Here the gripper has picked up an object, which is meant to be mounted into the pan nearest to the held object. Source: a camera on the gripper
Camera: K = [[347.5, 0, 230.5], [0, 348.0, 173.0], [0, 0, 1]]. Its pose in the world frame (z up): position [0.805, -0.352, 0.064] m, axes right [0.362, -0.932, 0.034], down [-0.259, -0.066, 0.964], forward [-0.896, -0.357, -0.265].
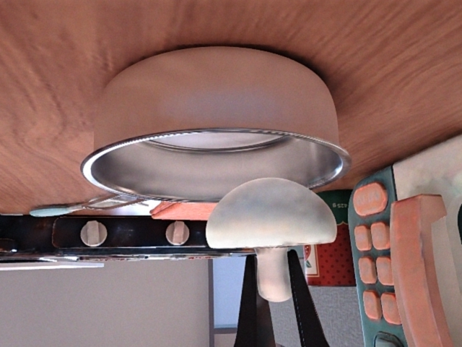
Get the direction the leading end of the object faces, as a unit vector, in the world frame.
[0.08, 0.05, -1.00]
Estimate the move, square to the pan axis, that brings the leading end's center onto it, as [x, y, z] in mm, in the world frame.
[-14.2, 13.6, 0.0]
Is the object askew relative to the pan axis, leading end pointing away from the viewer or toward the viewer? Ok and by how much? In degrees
Toward, 5°
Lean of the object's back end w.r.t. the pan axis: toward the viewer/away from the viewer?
Away
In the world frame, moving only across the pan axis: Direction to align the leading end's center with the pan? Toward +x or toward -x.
-x
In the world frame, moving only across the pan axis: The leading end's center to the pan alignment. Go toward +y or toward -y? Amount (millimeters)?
+y, 14 mm
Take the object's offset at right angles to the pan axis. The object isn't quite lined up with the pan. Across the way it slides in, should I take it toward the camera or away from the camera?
away
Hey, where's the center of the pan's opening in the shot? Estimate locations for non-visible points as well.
[218, 179]
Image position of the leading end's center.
[266, 178]
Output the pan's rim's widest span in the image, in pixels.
252 px
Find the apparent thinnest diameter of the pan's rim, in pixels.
67 px
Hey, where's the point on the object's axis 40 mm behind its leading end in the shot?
[274, 292]
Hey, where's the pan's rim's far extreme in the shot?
[225, 201]
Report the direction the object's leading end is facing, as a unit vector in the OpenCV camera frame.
[-0.05, -0.98, 0.18]
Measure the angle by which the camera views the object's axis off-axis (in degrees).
81°
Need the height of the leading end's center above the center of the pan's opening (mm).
2 mm
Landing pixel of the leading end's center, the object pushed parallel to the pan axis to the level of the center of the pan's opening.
[266, 172]
